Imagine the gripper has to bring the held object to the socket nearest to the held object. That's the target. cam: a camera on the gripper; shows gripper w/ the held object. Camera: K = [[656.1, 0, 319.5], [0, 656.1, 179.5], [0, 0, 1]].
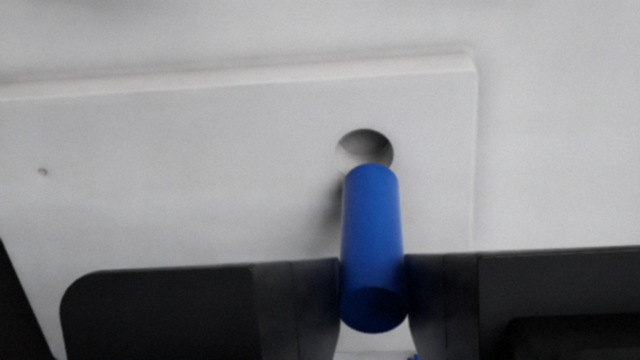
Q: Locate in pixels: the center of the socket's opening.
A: (363,155)
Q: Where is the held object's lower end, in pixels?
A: (370,185)
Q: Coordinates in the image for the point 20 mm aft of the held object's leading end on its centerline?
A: (371,229)
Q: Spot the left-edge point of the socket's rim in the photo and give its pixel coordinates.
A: (334,155)
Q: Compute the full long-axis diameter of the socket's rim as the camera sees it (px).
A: 58 px
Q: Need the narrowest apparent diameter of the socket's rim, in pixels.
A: 50 px
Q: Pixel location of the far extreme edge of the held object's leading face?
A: (371,207)
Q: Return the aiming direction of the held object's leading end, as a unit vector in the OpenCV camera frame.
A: [0.05, -0.57, 0.82]
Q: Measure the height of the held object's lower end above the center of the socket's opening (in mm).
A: 2.7 mm
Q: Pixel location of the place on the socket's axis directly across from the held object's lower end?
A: (363,160)
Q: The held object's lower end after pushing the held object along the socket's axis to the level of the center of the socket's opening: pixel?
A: (370,180)
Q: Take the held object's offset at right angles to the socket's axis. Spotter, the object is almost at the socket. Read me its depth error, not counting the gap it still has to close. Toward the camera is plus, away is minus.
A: -8.7 mm
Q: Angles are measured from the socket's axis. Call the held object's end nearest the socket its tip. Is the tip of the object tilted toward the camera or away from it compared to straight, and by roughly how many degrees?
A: Toward the camera, 2°
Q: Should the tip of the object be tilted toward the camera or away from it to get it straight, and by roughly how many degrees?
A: Away from the camera, 2°
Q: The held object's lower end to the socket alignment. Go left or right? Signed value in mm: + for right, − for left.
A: -1.8
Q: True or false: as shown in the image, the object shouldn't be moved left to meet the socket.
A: False
